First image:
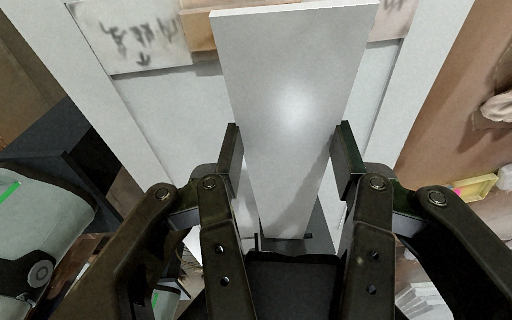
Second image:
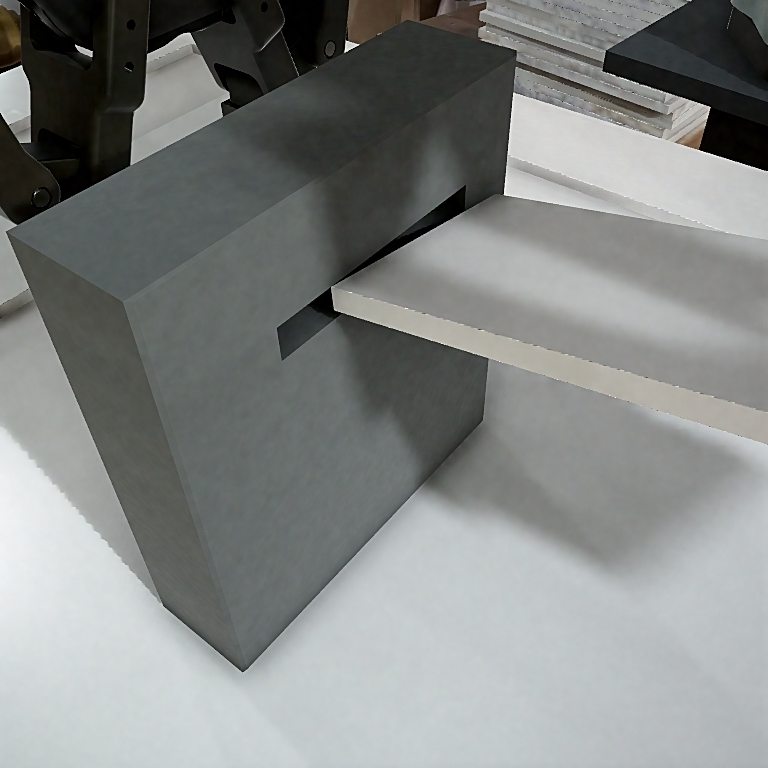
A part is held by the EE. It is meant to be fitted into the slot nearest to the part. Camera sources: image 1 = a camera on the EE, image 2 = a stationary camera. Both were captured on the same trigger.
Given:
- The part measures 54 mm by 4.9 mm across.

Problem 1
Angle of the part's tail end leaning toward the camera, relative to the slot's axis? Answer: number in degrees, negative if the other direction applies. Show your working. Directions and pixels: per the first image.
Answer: Leading end at (283, 236)
50 mm back along its center line: (283, 226)
If it were straight, that would be at (283, 218)
The difference has a component of 7.0 px toward the camera
At about 0.73 px/mm, that's 7.0 / 0.73 = 9.6 mm
Its tail end leans asin(9.6 / 50) = 11° that way, so its leading end points away from the camera
Final answer: +11
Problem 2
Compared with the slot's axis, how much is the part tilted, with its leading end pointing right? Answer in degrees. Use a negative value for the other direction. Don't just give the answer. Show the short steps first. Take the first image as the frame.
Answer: Leading end at (283, 236)
50 mm back along its center line: (283, 226)
If it were straight, that would be at (283, 218)
The difference has a component of 0.9 px right
At about 0.8 px/mm, that's 0.9 / 0.8 = 1.1 mm
Its tail end leans asin(1.1 / 50) = 1° that way, so its leading end points left
Final answer: -1
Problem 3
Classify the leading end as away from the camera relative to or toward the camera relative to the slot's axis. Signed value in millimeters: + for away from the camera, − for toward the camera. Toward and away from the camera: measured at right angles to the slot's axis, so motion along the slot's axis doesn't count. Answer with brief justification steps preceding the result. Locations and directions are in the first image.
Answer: The first image: leading end at (283, 236), slot at (292, 237)
The second image: leading end at (422, 246), slot at (381, 265)
Let g be the gap along the axis, d the offset away from the first image's camera, and s the offset to the right in the first image
s ≈ -12.1 mm
In the first image it looks 0.0 mm out along the axis: 0.43 g + 0.9 d + 0.04 s = 0.0
In the second image it looks 6.0 mm out along the axis: 0.86 g + 0.3 d - 0.42 s = 6.0
Solving: g = 1.1 mm, d = 0.0 mm
Final answer: 0.0
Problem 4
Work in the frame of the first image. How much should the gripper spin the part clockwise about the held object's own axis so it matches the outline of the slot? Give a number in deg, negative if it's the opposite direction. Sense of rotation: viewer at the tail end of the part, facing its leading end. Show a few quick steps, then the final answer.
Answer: Across its leading end, its midline runs from (264, 236) to (302, 237)
Matched to the slot, that would run from (264, 238) to (302, 234)
So it's rolled about 8° clockwise
Final answer: -8
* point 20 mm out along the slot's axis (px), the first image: (292, 230)
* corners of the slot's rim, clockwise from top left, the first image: (272, 236), (311, 232), (312, 238), (272, 242)
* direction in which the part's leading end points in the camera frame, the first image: [0.10, 0.55, 0.83]
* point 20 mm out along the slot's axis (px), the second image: (466, 305)
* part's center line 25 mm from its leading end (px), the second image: (529, 271)
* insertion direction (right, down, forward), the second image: [-0.78, -0.43, 0.45]
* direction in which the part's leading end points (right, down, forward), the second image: [-0.77, -0.28, 0.58]
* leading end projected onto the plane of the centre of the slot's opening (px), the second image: (418, 244)
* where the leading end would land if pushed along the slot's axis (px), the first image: (283, 237)
